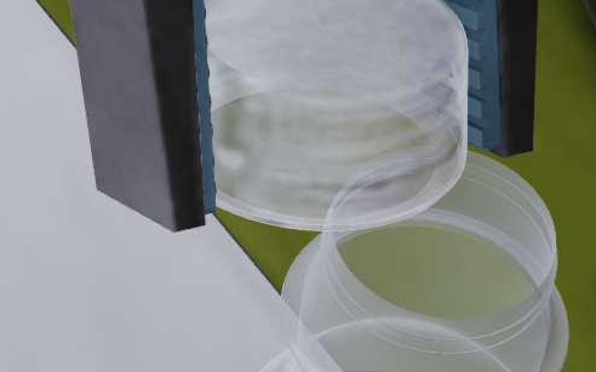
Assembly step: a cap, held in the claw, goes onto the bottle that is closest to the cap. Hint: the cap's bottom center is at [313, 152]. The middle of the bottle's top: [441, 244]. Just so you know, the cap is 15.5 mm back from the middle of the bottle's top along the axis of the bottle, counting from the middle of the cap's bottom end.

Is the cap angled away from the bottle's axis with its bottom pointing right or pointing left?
Right

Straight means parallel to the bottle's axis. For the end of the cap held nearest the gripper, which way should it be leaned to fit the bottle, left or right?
right

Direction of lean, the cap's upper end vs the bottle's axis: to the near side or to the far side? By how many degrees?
Far side, 16°

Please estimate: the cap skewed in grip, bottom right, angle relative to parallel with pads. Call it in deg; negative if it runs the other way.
+1

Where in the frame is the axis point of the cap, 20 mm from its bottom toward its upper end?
[323, 27]

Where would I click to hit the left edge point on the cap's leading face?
[162, 133]

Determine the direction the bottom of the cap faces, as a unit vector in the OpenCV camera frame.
[-0.06, 0.85, 0.53]

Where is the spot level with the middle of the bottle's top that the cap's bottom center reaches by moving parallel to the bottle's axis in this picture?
[299, 224]
